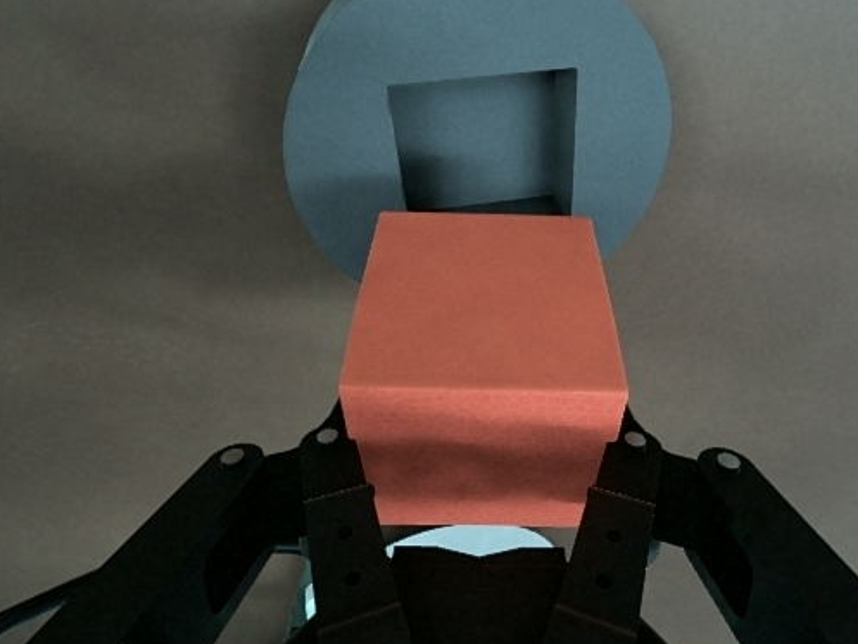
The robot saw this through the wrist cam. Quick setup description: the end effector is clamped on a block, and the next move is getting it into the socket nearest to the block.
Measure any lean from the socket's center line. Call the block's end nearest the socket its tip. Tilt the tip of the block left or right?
Left

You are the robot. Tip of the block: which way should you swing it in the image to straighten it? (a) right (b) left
b

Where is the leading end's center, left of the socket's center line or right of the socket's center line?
left

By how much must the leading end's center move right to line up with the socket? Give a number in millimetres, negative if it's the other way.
14.1

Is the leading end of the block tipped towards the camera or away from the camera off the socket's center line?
towards

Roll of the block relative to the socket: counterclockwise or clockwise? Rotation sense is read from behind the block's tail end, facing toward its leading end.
clockwise

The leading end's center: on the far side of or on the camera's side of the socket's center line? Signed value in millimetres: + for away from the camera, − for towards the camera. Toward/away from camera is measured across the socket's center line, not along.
25.2

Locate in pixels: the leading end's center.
[484, 288]

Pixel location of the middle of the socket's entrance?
[487, 163]

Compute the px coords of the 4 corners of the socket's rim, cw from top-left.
[384, 85], [577, 66], [571, 226], [408, 249]

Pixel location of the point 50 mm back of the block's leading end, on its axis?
[481, 429]

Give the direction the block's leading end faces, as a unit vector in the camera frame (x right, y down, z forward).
[0.00, -0.62, 0.79]

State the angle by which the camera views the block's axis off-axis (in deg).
45 degrees

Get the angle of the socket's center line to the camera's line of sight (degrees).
28 degrees

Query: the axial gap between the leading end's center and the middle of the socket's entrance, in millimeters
32.3 mm

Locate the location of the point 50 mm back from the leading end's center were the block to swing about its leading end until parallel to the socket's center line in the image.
[518, 413]

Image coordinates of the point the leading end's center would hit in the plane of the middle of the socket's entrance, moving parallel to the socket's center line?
[469, 234]

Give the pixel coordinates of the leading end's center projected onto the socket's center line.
[506, 211]
